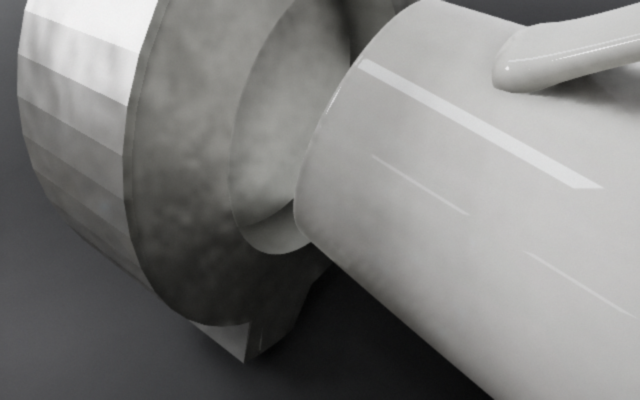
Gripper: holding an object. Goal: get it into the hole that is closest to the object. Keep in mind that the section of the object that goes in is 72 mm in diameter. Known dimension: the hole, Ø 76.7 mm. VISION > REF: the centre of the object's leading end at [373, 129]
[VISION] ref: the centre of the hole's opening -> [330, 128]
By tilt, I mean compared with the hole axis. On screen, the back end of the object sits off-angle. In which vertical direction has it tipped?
Down
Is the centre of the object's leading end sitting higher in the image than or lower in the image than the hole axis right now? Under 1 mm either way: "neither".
higher
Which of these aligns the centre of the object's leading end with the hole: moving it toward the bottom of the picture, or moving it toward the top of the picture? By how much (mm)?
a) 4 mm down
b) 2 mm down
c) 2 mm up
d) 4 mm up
a
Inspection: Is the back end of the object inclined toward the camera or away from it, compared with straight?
The back end is inclined 5° away from the camera.
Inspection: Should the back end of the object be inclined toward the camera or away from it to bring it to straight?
The back end should be inclined 5° toward the camera.
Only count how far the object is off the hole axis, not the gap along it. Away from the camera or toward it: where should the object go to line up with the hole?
Toward it
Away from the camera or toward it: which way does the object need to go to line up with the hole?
toward
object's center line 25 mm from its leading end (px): [455, 176]
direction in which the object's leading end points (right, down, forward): [-0.78, -0.53, 0.33]
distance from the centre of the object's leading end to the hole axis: 6 mm
